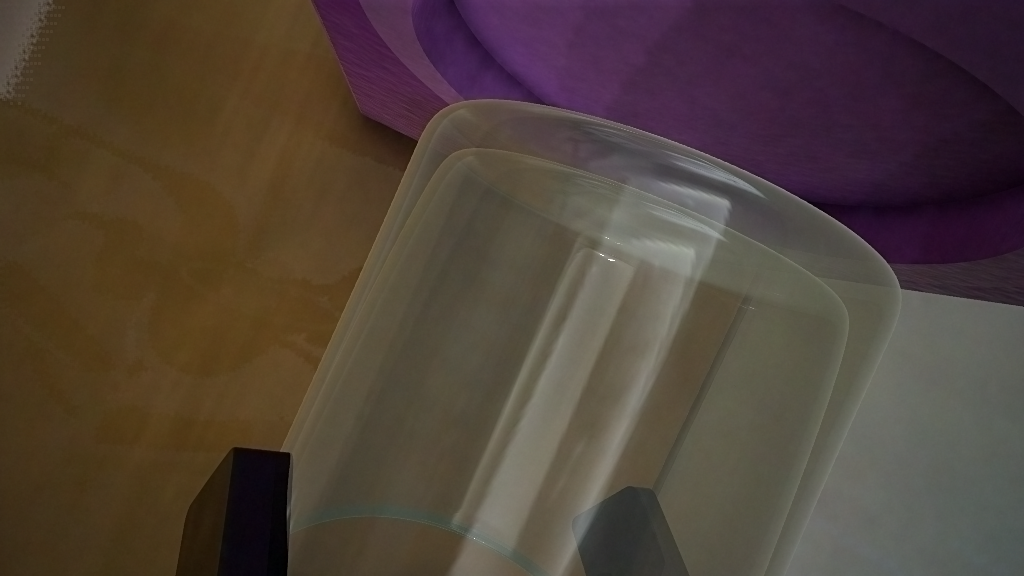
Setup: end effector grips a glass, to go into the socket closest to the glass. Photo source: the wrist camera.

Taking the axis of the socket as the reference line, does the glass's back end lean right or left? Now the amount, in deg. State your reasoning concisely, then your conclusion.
Leading end at [645, 203]
50 mm back along its center line: [531, 462]
If it were straight, that would be at [530, 461]
The difference has a component of 1.5 px right
At about 5.71 px/mm, that's 1.5 / 5.71 = 0.3 mm
Its back end leans asin(0.3 / 50) = 0° that way
So: 0 degrees

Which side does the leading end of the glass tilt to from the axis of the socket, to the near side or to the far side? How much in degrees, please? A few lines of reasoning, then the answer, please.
If it were straight, the glass would be seen about 78° from end-on
It's seen about 78° from end-on
Its back end leans 78 - 78 = 0°
So: 0 degrees

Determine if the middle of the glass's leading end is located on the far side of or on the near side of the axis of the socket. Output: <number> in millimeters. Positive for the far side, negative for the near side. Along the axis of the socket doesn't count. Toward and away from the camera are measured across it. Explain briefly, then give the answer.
Leading end at [645, 203], socket at [671, 152]
Gap along the axis ≈ 5.7 mm
Pushed straight in, it lands at [659, 172]
Its miss has a component of 22.7 px to the far side
Scale that way ≈ 1.86 px/mm
Offset = 22.7 / 1.86 = 12.2 mm
So: 12.2
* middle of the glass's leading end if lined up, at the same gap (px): [655, 188]
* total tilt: 0 degrees
